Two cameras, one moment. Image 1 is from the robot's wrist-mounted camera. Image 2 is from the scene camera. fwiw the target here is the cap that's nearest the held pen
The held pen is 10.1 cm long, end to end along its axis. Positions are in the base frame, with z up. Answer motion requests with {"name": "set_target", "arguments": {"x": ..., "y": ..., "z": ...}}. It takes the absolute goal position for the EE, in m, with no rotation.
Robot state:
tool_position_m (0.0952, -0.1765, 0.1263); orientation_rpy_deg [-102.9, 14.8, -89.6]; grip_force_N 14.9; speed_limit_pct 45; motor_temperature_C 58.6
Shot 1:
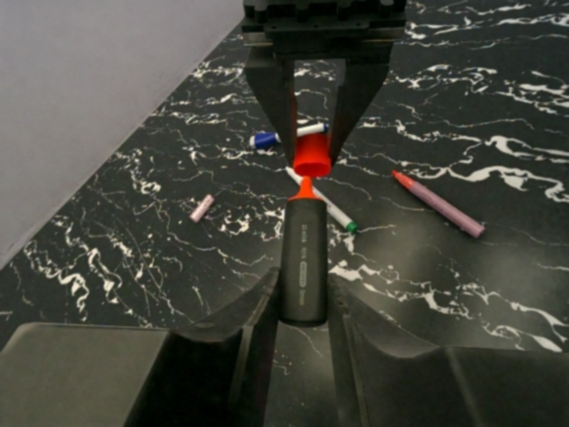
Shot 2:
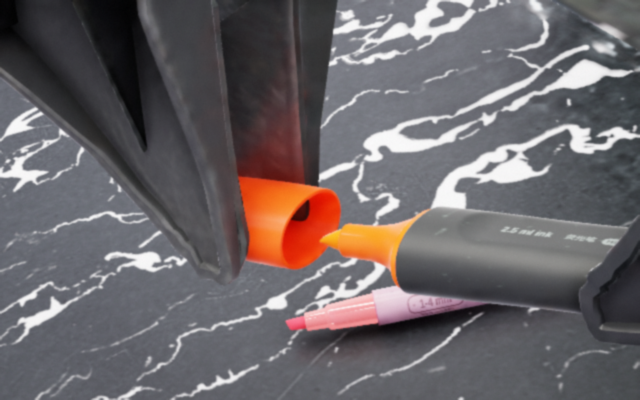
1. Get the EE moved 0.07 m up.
{"name": "set_target", "arguments": {"x": 0.0952, "y": -0.1765, "z": 0.1963}}
